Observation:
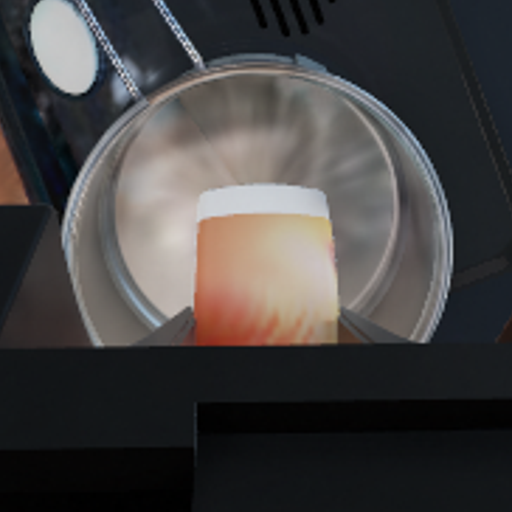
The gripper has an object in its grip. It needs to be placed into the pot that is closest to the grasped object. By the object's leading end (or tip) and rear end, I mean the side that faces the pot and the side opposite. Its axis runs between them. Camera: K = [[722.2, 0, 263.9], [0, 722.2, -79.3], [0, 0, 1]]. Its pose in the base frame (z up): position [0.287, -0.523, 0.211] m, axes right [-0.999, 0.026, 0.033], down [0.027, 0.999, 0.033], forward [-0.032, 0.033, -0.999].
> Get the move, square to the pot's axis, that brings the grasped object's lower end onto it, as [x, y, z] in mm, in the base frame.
[-0.1, -0.5, 0.0]
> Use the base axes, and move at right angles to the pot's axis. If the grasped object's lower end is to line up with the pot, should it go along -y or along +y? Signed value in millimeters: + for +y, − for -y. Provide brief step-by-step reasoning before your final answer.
Move right ≈ 0.1 mm, along [-1.00, -0.02, 0.00]
Move to the far side ≈ -0.5 mm, along [-0.02, 1.00, 0.00]
y: 0.1 × -0.02 + -0.5 × 1.0 = -0.5 mm
So: -0.5
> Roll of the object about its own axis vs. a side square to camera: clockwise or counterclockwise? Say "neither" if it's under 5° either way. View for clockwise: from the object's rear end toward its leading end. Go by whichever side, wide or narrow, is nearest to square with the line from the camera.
neither
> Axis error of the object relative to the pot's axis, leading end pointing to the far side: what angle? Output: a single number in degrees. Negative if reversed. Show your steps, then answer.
If it were straight, the object would be seen about 31° from end-on
It's seen about 27° from end-on
Its rear end leans 31 - 27 = 4° to the near side, so its leading end points to the far side
So: +4
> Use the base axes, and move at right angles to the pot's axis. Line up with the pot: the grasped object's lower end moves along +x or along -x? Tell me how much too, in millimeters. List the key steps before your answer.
Move right ≈ 0.1 mm, along [-1.00, -0.02, 0.00]
Move to the far side ≈ -0.5 mm, along [-0.02, 1.00, 0.00]
x: 0.1 × -1.0 + -0.5 × -0.02 = -0.1 mm
So: -x, 0.1 mm
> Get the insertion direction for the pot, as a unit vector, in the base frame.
[0.00, 0.00, -1.00]
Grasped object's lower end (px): (261, 317)
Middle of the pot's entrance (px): (259, 258)
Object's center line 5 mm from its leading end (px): (262, 329)
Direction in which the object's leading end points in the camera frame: [-0.03, 0.03, 1.00]
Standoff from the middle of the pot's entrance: 24.4 mm
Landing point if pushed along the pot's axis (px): (259, 260)
